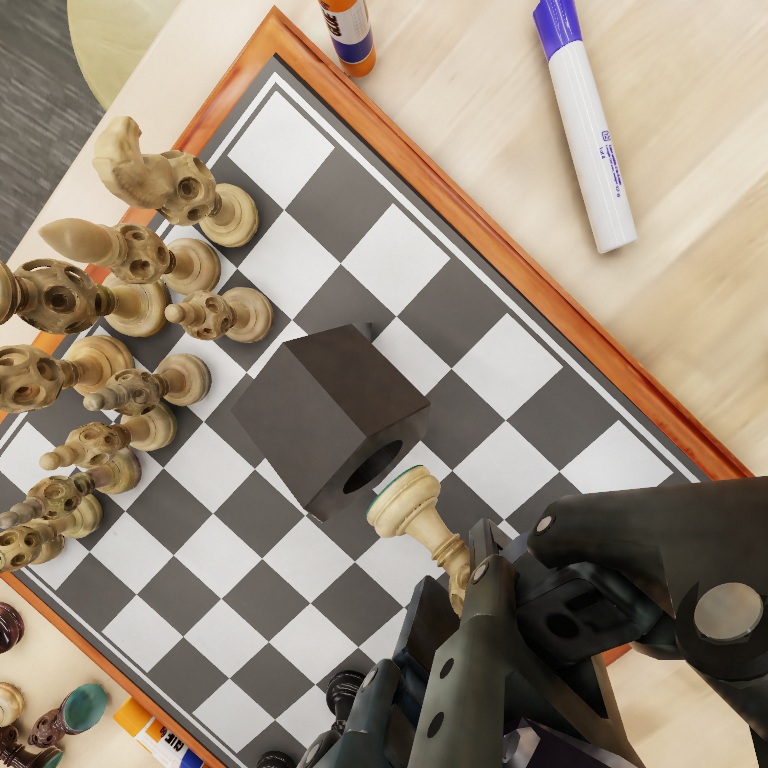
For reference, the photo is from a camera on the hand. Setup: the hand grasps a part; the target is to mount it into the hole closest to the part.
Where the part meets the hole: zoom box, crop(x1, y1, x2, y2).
crop(290, 420, 500, 630)
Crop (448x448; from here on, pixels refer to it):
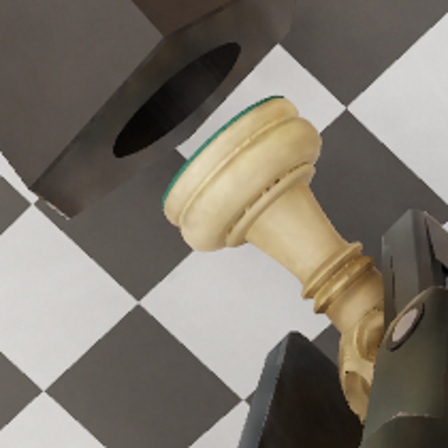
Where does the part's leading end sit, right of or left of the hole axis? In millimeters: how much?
left, 0.1 mm
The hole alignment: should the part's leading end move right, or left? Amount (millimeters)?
right, 0.1 mm
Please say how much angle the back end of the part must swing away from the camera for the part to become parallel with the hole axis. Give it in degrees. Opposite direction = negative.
6
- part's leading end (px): (224, 152)
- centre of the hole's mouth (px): (180, 99)
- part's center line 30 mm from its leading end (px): (355, 301)
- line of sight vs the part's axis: 75 degrees
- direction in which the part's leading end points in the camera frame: [-0.64, -0.62, 0.46]
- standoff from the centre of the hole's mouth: 11.8 mm
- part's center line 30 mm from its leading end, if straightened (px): (354, 302)
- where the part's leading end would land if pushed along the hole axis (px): (178, 98)
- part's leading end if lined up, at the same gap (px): (225, 152)
